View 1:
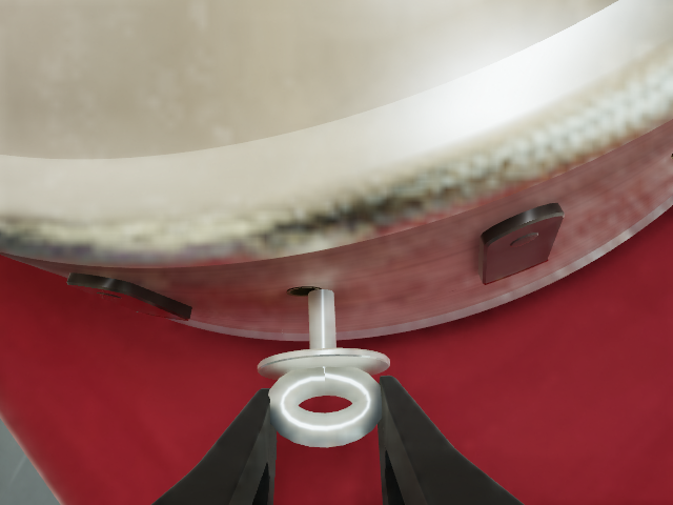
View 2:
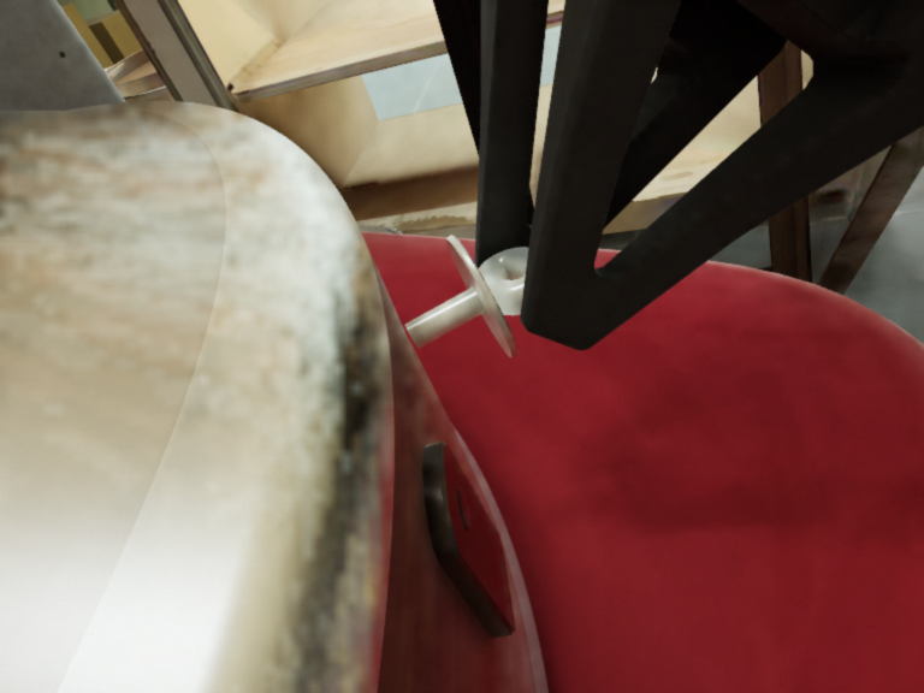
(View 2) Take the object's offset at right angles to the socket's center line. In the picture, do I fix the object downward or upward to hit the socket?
Fix it downward in the picture.

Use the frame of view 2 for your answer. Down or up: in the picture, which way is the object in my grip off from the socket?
up

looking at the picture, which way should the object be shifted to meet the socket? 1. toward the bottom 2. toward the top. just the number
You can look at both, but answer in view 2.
1

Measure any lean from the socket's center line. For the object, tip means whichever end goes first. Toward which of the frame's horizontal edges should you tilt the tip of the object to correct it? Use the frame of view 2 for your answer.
Toward the top edge

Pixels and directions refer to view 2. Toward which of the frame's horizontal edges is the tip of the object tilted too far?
Toward the bottom edge

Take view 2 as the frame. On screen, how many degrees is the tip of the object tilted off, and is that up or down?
5°, down

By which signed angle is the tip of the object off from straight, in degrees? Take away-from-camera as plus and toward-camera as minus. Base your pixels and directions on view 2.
+3°

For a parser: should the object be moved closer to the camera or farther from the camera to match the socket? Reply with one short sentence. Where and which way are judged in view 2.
It should be moved closer to the camera.

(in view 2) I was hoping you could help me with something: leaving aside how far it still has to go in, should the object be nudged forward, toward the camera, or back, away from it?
forward

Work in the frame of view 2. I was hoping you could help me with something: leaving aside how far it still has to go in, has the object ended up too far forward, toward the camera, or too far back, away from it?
back
